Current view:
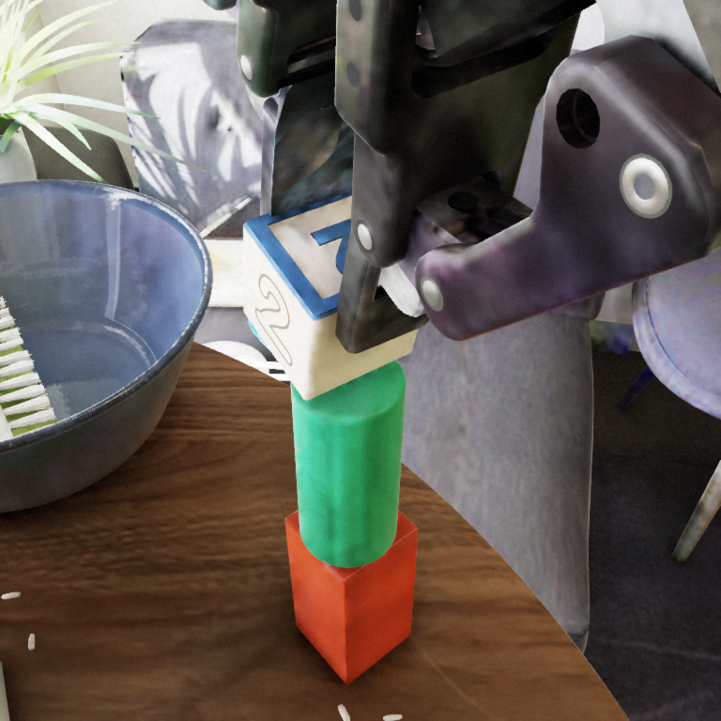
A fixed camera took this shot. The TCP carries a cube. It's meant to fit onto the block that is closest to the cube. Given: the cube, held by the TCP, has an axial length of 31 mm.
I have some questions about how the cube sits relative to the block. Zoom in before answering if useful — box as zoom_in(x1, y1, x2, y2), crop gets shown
zoom_in(160, 150, 490, 480)
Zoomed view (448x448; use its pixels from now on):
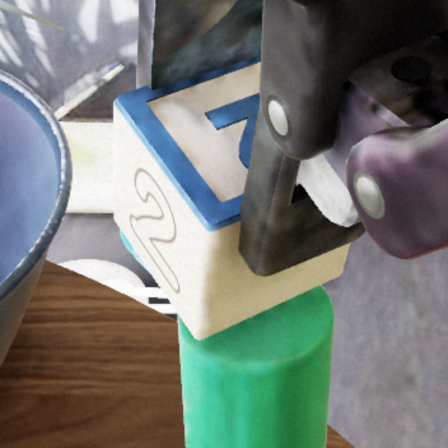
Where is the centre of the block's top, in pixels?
(255, 308)
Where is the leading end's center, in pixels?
(227, 247)
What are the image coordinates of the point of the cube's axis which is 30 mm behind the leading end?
(242, 131)
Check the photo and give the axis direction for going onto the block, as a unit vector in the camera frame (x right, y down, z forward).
[0.00, 0.75, 0.67]
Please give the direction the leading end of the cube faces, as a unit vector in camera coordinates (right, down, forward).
[-0.11, 0.59, 0.80]
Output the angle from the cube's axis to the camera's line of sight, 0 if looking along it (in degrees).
38°
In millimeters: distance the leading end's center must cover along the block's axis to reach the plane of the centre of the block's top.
8.8 mm
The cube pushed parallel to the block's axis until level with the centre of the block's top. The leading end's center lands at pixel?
(228, 284)
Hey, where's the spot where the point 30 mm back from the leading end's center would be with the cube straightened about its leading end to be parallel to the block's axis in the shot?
(221, 105)
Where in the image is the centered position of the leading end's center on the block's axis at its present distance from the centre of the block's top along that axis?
(255, 272)
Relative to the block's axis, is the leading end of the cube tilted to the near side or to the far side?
Far side
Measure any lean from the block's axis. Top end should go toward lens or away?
away
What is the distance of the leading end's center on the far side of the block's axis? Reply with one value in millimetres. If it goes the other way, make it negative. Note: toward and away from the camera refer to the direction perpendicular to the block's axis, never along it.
6.9
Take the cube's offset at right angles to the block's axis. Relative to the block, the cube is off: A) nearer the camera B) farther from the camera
B
